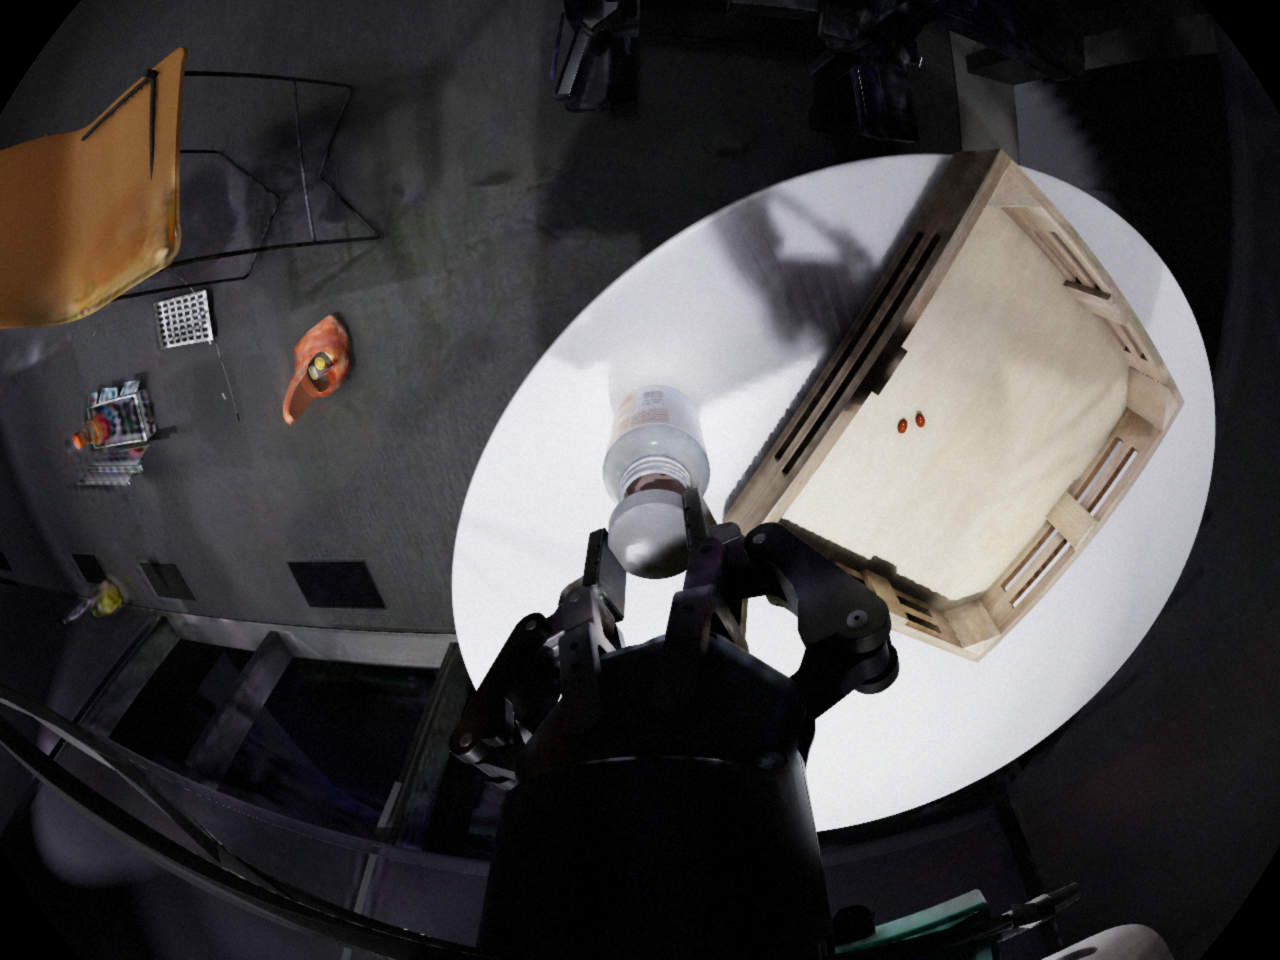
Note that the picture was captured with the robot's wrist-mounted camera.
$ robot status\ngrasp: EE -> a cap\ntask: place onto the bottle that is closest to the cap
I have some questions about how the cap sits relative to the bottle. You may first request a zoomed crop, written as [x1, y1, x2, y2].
[560, 410, 750, 600]
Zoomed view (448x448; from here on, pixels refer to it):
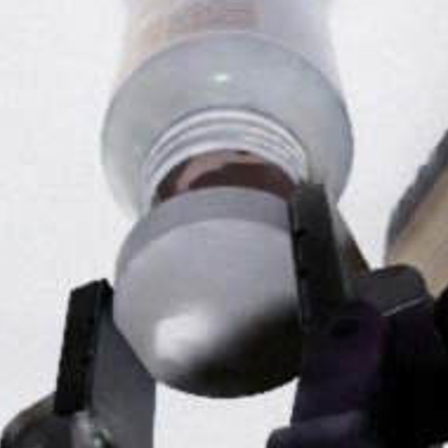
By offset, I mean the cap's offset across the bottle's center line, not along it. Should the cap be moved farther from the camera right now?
Yes
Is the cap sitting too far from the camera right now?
No
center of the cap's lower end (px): (225, 279)
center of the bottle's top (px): (227, 216)
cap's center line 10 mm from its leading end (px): (225, 313)
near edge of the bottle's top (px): (227, 140)
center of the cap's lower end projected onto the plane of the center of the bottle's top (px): (225, 202)
